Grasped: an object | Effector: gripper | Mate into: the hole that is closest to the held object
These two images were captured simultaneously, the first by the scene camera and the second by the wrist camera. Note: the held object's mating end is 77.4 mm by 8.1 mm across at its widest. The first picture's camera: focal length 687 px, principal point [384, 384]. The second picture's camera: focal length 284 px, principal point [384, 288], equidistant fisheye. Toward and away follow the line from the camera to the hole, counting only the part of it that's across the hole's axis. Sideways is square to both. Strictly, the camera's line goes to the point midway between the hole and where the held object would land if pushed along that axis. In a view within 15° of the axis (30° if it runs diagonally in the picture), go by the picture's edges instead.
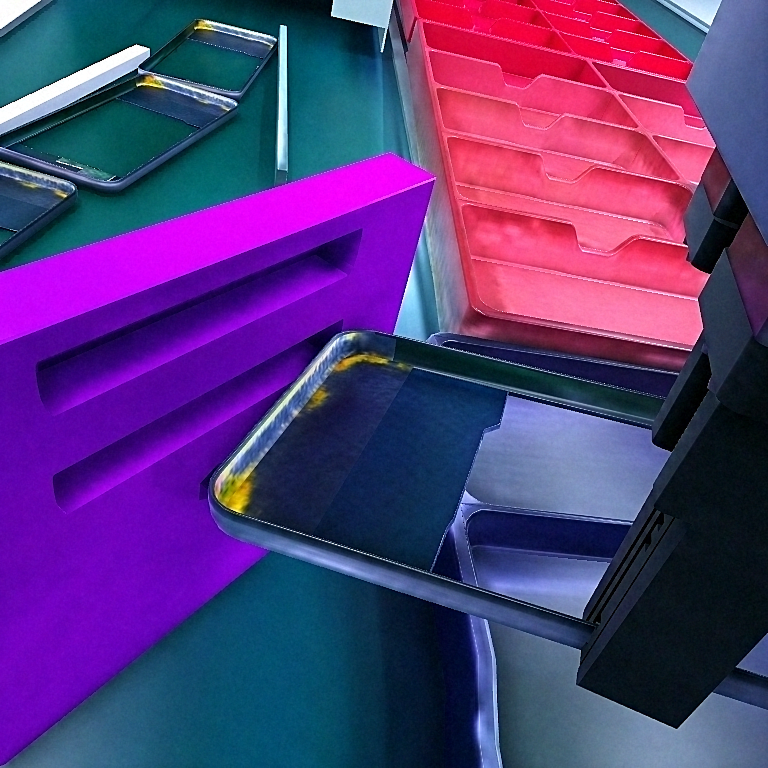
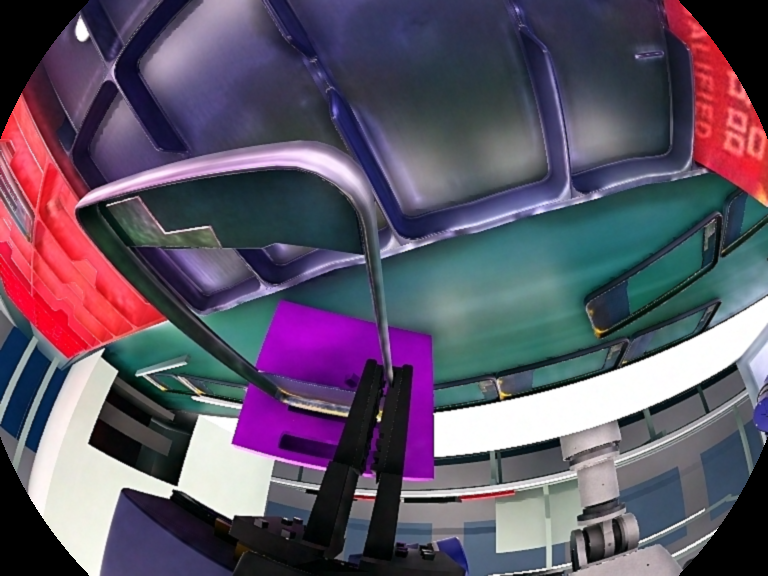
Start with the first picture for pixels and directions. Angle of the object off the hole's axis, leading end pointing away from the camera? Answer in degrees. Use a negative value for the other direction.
-4
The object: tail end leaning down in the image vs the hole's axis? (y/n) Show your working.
Leading end at [280, 407]
50 mm back along its center line: [495, 464]
If it were straight, that would be at [457, 540]
The difference has a component of 85.7 px up in the image
At about 4.81 px/mm, that's 85.7 / 4.81 = 17.8 mm
Its tail end leans asin(17.8 / 50) = 21° that way, so its leading end points down in the image
Answer: No
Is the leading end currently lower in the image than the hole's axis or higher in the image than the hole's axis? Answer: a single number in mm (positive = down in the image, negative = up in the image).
-7.3
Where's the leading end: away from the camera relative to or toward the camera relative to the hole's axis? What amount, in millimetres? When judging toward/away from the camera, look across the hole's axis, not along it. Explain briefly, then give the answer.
The first picture: leading end at [280, 407], hole at [223, 403]
The second picture: leading end at [337, 409], hole at [347, 414]
Let g be the gap along the axis, d the offset away from the first picture's camera, and s the offset downward in the first picture
s ≈ -7.3 mm
In the first picture it looks 10.6 mm out along the axis: 0.86 g + 0.51 d + 0.01 s = 10.6
In the second picture it looks -7.1 mm across the axis (right is positive): -0.86 d + 0.51 s = -7.1
Solving: g = 10.1 mm, d = 3.9 mm
Answer: Away, 3.9 mm
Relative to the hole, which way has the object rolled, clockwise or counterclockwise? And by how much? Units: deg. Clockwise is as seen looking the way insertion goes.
Clockwise, 4 degrees
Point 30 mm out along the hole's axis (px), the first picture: [319, 479]
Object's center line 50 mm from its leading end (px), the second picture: [315, 389]
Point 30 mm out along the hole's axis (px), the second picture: [356, 400]
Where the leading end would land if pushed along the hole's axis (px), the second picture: [335, 414]
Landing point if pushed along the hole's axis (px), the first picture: [250, 384]
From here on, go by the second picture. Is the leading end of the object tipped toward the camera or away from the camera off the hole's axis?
Away
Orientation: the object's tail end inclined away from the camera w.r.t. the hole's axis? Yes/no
No
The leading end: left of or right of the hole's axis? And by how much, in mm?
Left, 7.4 mm
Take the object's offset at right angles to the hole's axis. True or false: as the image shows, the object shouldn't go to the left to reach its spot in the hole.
True
